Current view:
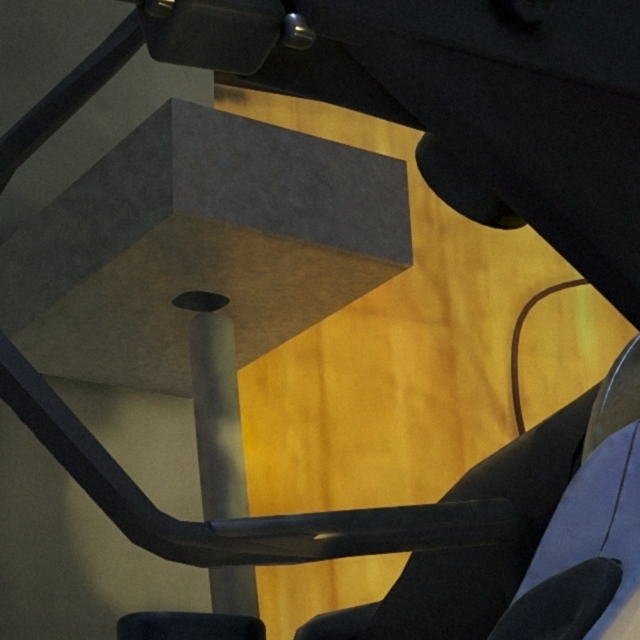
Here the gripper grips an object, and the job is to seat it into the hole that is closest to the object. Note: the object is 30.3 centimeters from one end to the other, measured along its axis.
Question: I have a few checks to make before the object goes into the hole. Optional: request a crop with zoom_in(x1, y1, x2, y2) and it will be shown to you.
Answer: zoom_in(100, 240, 330, 470)
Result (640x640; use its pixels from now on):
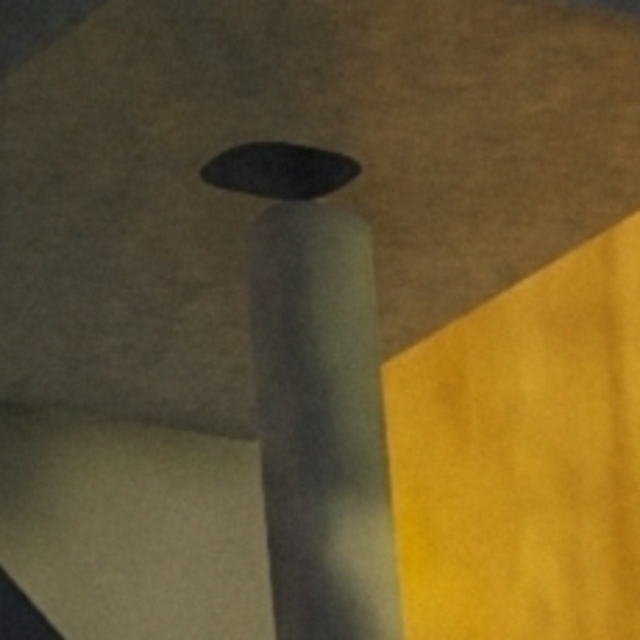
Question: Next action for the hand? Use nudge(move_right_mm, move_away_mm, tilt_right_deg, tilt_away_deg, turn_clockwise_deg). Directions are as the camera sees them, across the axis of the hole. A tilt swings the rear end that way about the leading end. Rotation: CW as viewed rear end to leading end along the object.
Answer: nudge(-2.1, 1.0, -3, 7, 0)
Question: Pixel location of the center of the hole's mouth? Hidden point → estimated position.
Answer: (280, 171)
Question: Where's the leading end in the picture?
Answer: (305, 222)
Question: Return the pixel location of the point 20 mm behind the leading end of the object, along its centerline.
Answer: (321, 422)
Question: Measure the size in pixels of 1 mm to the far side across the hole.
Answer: 4.3
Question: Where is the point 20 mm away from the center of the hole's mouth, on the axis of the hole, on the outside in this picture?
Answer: (284, 380)
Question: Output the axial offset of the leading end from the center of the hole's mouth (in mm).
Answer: 5 mm
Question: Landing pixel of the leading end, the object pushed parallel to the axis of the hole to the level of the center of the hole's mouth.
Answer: (304, 166)
